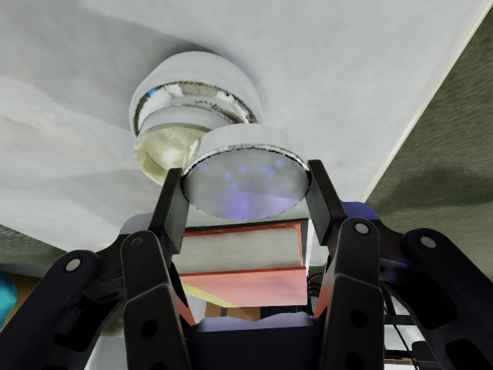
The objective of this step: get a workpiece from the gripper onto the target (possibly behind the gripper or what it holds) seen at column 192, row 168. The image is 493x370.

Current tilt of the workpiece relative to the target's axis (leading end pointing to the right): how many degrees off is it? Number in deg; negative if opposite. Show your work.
Leading end at [245, 171]
10 mm back along its center line: [246, 187]
If it were straight, that would be at [244, 187]
The difference has a component of 1.5 px to the right
At about 1.99 px/mm, that's 1.5 / 1.99 = 0.8 mm
Its back end leans asin(0.8 / 10) = 5° that way, so its leading end points to the left
=> -5
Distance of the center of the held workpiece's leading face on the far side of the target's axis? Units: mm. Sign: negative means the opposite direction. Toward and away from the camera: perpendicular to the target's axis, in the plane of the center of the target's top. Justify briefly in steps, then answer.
Leading end at [245, 171], target at [192, 168]
Gap along the axis ≈ 4.5 mm
Pushed straight on, it lands at [245, 165]
Its miss has a component of 11.2 px nearer to the camera
Scale that way ≈ 1.16 px/mm
Offset = 11.2 / 1.16 = 9.7 mm
=> -9.7
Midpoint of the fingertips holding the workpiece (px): [245, 171]
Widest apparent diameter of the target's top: 116 px
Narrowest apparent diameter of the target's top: 69 px
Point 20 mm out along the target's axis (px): [185, 199]
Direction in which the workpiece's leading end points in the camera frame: [-0.04, -0.82, 0.58]
